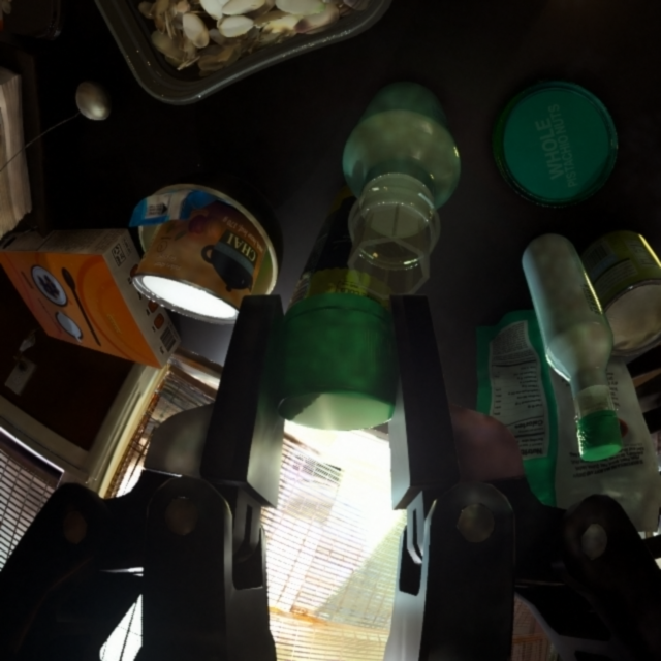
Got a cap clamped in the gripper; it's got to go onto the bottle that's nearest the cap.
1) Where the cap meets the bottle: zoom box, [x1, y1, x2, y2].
[200, 190, 490, 480]
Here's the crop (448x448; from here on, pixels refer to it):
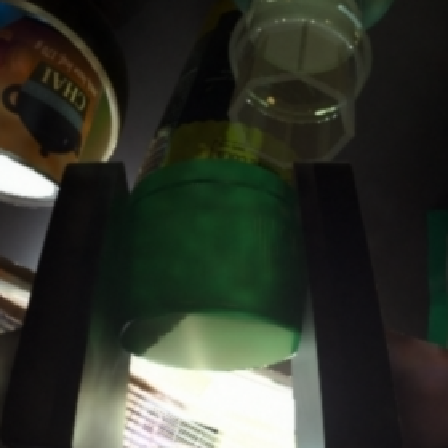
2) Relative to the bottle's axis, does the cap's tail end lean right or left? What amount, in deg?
right, 10 deg
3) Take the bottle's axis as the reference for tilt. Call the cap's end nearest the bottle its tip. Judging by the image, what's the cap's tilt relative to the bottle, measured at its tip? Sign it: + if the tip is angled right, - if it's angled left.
-10°
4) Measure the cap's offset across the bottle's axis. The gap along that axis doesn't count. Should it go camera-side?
Yes.
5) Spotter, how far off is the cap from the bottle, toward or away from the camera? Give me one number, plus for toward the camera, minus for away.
-5 mm
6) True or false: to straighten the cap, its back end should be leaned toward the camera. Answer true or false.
true
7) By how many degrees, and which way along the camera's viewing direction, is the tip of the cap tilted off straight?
5° toward the camera
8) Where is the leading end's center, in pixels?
(213, 213)
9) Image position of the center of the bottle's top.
(291, 123)
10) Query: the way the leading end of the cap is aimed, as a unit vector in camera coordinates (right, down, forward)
[0.04, -0.83, 0.56]
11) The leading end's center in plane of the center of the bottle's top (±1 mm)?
no
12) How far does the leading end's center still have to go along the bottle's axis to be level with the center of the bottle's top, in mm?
17 mm
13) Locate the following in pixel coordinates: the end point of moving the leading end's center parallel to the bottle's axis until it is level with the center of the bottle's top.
(234, 134)
